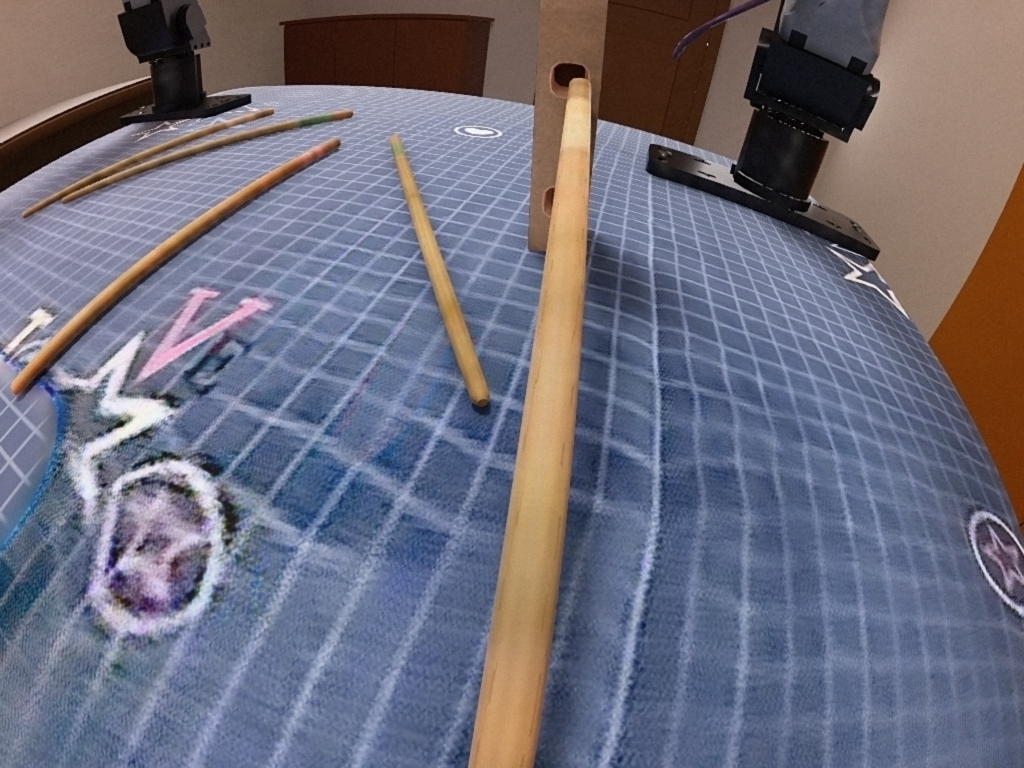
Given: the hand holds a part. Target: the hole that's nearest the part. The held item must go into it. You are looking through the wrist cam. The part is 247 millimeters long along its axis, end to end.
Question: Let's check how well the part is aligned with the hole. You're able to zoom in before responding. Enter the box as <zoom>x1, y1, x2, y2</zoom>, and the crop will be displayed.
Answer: <zoom>510, 30, 610, 130</zoom>
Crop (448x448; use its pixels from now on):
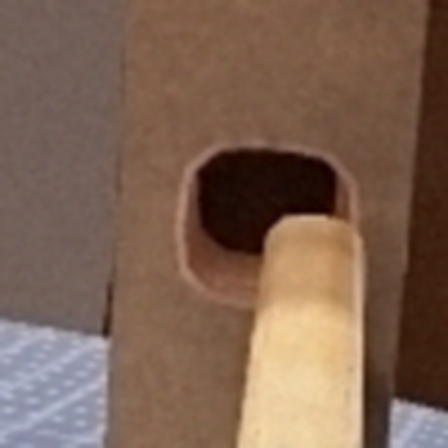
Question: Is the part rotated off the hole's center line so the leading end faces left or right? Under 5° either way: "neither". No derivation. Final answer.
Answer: neither
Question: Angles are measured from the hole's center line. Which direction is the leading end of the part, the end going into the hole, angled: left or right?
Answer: right
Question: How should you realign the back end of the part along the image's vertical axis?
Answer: Tilt it up
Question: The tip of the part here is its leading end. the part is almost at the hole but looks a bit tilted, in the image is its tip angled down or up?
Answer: its tip is angled up.
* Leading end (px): (314, 248)
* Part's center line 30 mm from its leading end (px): (302, 407)
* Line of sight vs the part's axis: 19°
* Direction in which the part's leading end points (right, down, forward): [0.14, -0.82, 0.55]
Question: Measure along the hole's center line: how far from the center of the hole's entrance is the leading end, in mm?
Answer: Unclear when looking along the axis: about 6 to 24 mm. A look from the side would settle it.
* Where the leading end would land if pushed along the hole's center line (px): (310, 226)
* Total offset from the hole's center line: 3.3 mm
